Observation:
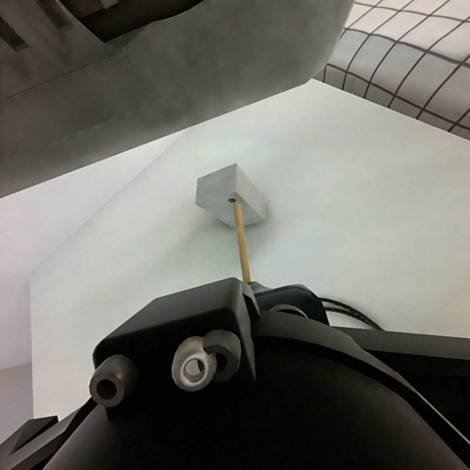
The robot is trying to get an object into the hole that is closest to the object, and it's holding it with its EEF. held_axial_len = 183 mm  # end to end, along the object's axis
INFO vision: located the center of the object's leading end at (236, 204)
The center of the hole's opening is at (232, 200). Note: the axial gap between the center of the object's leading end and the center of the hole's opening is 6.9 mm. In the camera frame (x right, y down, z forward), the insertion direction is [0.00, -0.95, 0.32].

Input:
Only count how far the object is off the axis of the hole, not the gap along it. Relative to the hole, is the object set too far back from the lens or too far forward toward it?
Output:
Too far forward toward the lens, 4.5 mm.
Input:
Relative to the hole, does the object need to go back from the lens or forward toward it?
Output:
Back from the lens, 4.5 mm.
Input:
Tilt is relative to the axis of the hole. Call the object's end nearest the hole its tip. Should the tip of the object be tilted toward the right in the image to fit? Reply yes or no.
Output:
yes
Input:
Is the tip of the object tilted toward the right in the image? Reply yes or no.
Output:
no
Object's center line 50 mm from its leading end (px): (244, 262)
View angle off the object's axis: 61°
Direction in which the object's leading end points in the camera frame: [-0.12, -0.93, 0.34]
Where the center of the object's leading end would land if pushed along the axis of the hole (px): (236, 197)
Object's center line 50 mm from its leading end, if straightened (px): (236, 263)
